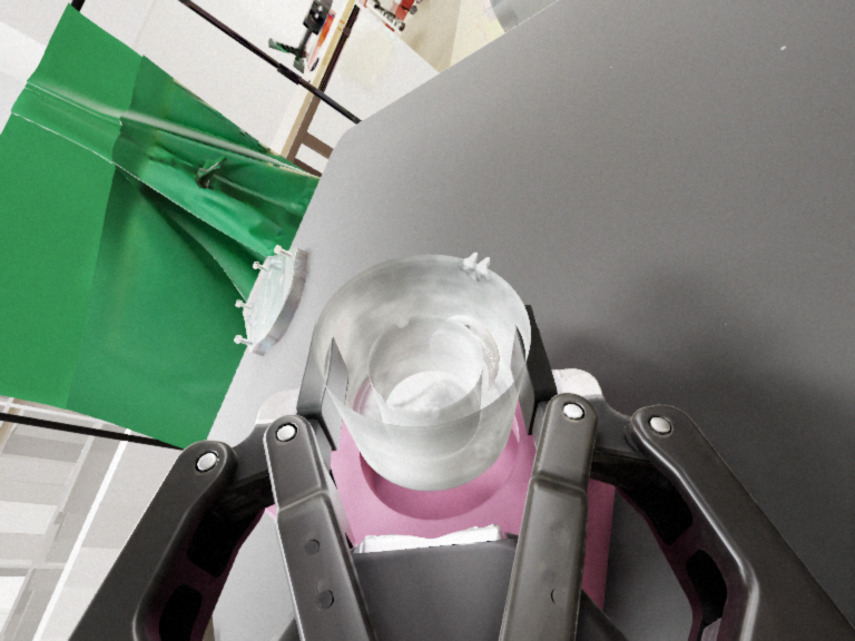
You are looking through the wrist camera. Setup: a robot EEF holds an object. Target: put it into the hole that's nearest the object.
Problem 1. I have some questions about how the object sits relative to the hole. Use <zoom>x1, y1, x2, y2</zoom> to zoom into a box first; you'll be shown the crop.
<zoom>220, 261, 600, 641</zoom>
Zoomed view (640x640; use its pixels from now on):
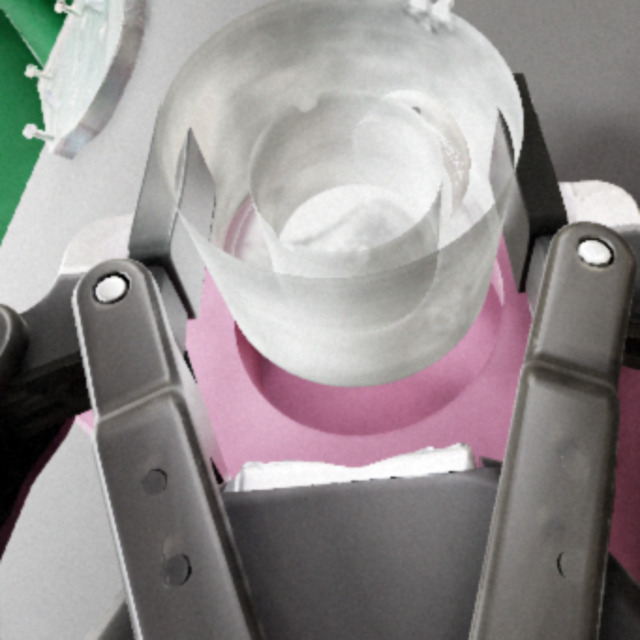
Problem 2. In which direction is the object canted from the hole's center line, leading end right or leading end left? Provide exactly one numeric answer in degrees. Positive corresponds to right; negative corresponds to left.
-6
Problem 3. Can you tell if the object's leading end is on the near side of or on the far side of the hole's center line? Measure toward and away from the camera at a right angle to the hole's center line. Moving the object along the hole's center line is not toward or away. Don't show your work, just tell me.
Far side
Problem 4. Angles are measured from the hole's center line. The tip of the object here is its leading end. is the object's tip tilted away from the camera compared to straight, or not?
yes
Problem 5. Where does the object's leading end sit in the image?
(356, 252)
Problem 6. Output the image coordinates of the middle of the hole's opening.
(364, 293)
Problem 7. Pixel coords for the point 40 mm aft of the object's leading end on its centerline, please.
(341, 143)
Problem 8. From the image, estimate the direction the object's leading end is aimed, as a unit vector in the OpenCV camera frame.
[0.07, 0.64, 0.76]
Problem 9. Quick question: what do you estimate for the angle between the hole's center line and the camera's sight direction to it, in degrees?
31°
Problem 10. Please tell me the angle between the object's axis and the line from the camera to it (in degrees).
28°
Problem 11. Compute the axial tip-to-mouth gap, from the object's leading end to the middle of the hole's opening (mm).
6.7 mm
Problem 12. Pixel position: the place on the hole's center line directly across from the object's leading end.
(358, 277)
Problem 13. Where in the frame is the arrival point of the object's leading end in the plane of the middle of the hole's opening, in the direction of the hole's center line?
(362, 269)
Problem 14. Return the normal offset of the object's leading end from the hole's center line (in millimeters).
6.2 mm
